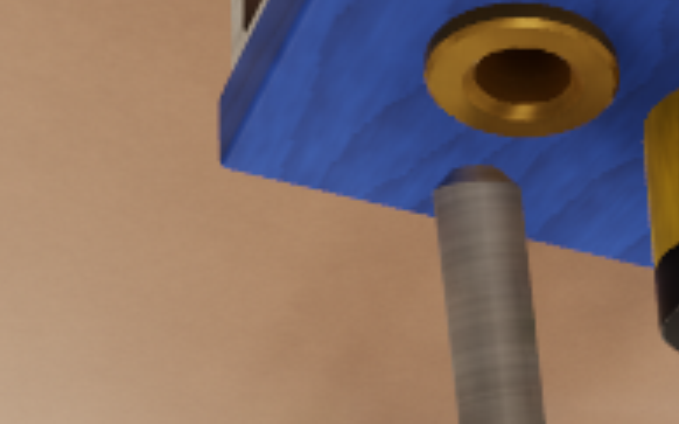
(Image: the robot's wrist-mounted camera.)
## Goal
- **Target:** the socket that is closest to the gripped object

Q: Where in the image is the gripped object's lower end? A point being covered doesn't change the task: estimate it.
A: [474, 170]
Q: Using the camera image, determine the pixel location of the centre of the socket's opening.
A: [523, 85]
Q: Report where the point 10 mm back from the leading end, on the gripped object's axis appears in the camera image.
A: [486, 282]
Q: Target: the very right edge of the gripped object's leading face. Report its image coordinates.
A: [515, 168]
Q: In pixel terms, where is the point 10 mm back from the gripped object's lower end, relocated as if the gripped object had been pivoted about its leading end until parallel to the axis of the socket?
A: [479, 270]
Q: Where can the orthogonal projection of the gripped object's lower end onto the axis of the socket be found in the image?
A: [526, 131]
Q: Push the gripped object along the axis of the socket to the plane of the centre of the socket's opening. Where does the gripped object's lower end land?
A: [472, 126]
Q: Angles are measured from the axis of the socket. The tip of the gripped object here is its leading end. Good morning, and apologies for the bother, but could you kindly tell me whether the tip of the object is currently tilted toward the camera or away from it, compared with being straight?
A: Toward
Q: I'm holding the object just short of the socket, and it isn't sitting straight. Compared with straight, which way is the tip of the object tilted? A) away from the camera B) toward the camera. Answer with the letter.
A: B
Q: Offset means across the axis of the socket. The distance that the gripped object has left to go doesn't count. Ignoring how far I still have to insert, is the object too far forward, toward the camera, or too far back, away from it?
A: It's too far back.
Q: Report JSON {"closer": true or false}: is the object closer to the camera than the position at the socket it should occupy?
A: {"closer": false}
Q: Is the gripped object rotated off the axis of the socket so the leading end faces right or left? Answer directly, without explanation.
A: Left
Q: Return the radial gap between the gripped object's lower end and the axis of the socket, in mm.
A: 7.8
